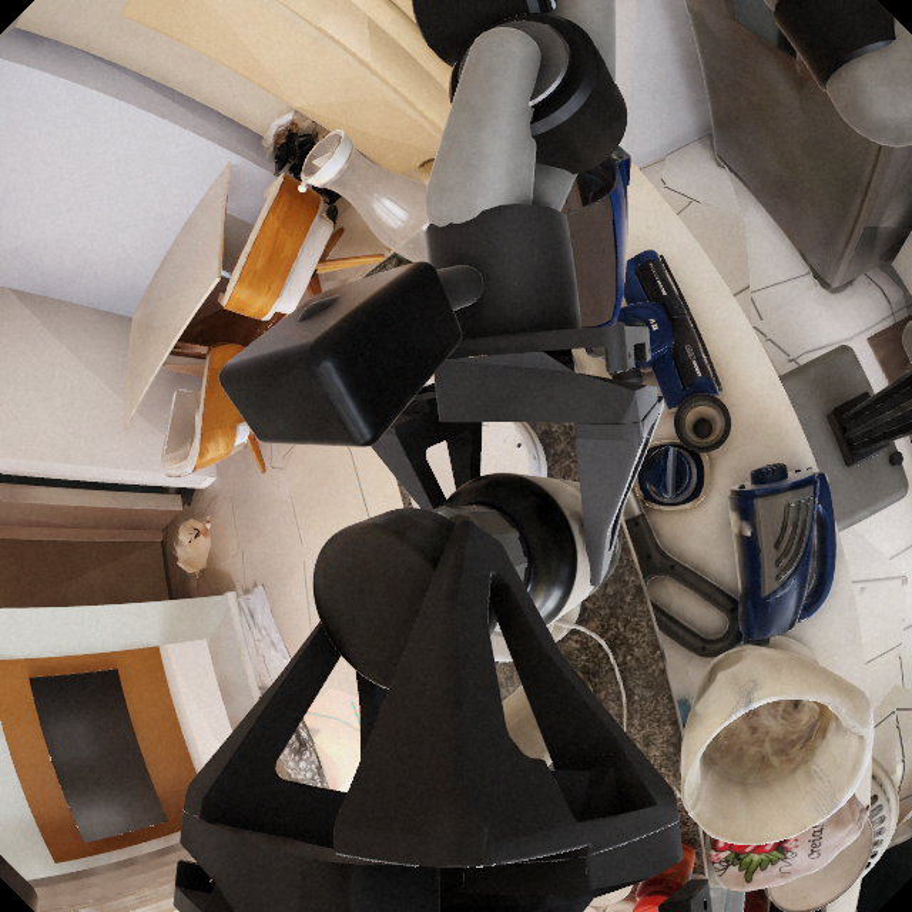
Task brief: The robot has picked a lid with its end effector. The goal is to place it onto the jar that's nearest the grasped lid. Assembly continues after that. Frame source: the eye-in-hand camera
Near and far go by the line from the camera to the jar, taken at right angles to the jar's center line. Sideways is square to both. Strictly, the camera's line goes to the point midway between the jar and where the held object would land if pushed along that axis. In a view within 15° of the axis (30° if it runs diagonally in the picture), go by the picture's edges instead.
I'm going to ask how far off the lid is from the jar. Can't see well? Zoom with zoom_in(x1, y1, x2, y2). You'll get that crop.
zoom_in(270, 430, 580, 740)
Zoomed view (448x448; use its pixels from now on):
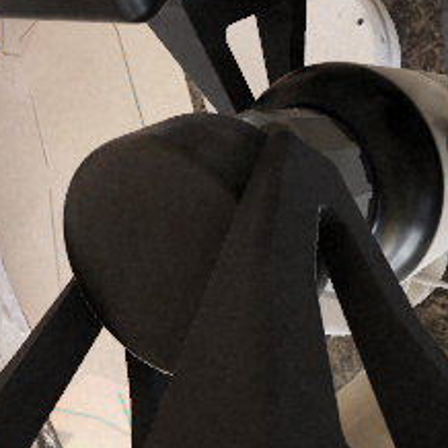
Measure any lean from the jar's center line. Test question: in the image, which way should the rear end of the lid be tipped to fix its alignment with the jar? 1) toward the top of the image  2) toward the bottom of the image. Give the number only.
1
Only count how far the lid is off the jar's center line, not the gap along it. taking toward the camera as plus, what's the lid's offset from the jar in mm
+4.1 mm
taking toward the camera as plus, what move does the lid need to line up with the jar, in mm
-4.1 mm
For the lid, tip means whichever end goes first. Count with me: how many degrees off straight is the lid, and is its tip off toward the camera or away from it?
3 degrees, away from the camera.
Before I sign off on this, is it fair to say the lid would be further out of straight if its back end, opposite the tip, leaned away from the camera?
No
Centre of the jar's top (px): (255, 201)
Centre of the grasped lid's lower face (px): (221, 227)
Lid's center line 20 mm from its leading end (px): (162, 269)
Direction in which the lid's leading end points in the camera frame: [0.44, -0.10, 0.89]
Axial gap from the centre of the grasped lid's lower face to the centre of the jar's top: 18.9 mm
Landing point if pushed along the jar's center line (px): (274, 213)
